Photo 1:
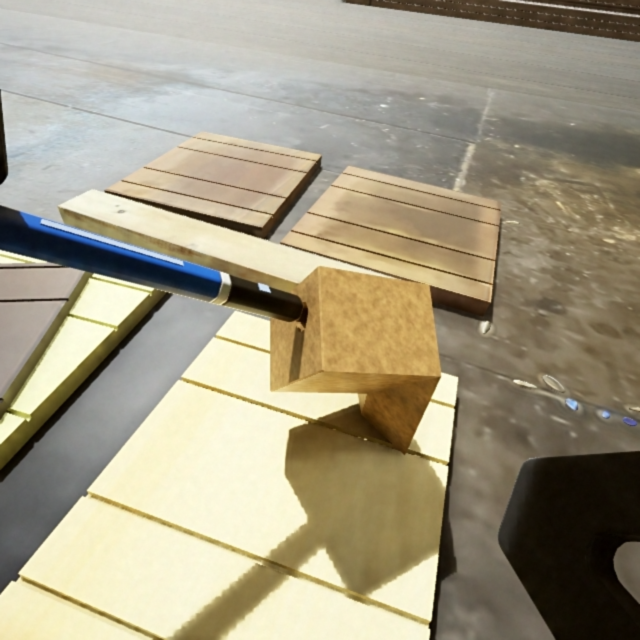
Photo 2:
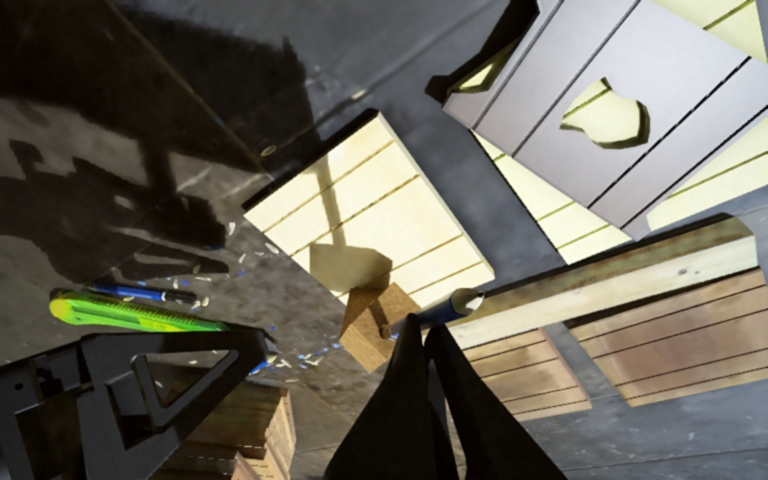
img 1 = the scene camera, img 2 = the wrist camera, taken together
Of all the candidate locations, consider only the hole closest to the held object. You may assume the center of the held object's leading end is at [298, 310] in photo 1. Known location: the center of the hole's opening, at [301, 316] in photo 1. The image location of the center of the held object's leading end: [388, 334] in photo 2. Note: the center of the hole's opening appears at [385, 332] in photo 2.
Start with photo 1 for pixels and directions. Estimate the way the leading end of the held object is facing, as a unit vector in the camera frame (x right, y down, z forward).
[0.78, 0.21, 0.59]
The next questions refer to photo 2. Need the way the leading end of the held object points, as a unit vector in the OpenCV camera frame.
[-0.17, 0.31, 0.94]
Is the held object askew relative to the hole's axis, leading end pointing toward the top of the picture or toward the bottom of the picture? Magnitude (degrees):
Up, 12°
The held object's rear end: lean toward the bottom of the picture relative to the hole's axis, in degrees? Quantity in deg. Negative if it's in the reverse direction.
12
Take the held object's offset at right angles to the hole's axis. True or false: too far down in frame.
True
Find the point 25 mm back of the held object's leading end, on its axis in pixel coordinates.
[397, 330]
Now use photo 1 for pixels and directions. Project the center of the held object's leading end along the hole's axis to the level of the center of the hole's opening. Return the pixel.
[301, 310]
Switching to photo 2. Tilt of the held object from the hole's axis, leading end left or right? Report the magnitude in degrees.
Right, 6°
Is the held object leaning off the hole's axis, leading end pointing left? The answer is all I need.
No
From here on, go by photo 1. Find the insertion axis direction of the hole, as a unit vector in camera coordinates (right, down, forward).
[0.90, 0.10, 0.43]
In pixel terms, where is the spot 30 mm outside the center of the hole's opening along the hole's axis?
[192, 304]
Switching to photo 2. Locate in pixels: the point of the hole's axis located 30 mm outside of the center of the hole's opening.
[402, 315]
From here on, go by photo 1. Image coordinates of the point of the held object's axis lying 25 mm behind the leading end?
[216, 287]
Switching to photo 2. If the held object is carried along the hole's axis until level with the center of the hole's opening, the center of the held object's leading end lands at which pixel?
[387, 334]
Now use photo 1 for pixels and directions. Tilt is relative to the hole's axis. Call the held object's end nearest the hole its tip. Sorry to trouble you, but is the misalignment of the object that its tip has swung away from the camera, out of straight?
Yes
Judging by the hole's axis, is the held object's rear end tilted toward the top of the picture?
Yes
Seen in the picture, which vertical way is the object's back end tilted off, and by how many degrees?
Up, 7°
